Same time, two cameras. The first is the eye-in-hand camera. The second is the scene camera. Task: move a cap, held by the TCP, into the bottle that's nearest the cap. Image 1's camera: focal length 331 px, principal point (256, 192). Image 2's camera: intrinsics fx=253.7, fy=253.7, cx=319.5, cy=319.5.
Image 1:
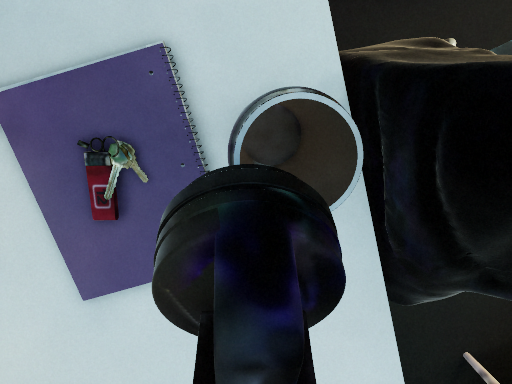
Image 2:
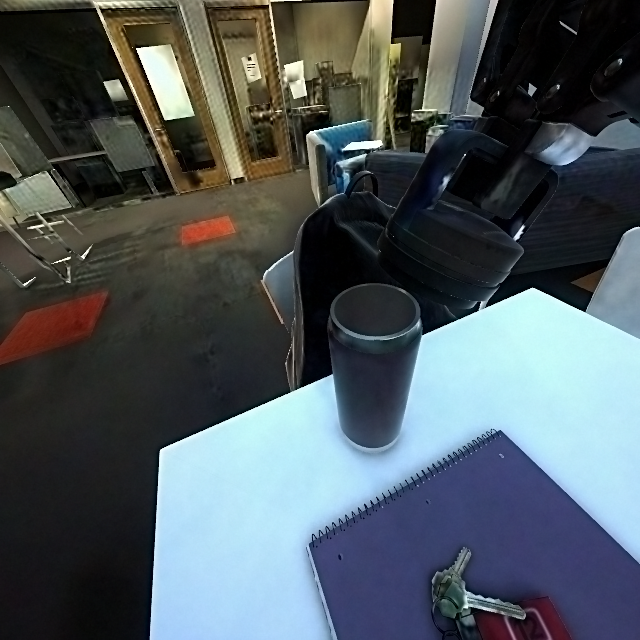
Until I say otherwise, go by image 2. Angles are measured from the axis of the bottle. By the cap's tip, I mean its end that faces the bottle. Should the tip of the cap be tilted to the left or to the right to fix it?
The tip should be tilted to the right.

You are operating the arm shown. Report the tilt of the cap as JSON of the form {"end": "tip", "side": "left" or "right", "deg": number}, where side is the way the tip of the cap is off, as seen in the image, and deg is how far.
{"end": "tip", "side": "left", "deg": 22}

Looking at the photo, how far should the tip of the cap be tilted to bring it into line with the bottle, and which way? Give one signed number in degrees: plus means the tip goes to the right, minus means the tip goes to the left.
22°

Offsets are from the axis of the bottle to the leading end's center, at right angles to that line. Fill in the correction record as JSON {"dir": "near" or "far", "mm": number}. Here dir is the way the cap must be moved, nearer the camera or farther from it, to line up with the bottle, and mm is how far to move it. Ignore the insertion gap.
{"dir": "far", "mm": 19}

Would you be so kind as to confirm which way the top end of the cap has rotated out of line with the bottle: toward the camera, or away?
Away

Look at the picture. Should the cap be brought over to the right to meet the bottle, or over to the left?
left
